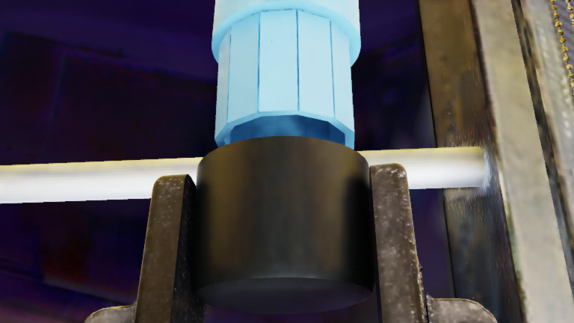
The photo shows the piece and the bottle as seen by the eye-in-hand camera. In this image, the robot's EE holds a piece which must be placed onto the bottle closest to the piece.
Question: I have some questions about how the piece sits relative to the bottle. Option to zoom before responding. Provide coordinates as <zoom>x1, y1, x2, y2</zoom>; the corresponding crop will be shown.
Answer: <zoom>100, 3, 420, 323</zoom>
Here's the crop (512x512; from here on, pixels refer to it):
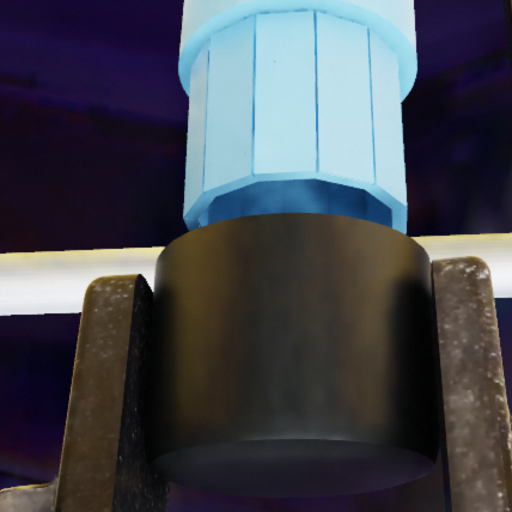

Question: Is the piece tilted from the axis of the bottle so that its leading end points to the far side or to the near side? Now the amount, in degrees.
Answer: 1 degree to the near side

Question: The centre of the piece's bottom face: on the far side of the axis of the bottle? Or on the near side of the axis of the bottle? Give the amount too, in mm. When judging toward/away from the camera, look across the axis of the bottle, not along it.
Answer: 1.6 mm to the near side

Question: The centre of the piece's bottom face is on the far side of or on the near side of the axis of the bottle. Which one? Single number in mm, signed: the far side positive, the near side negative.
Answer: -1.6

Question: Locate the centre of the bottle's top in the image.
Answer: x=296, y=226

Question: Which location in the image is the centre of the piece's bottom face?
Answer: x=292, y=272

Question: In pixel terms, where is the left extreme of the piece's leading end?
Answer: x=155, y=273

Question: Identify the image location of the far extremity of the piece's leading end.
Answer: x=293, y=318

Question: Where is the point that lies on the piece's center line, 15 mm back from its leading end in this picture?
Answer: x=294, y=378

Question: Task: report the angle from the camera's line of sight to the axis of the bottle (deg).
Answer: 64

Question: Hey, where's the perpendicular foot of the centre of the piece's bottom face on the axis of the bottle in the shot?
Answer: x=297, y=276

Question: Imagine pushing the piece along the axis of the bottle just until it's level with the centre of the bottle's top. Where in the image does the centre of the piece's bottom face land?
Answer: x=292, y=221

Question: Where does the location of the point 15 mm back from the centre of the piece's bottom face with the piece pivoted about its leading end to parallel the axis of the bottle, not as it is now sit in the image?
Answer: x=293, y=378
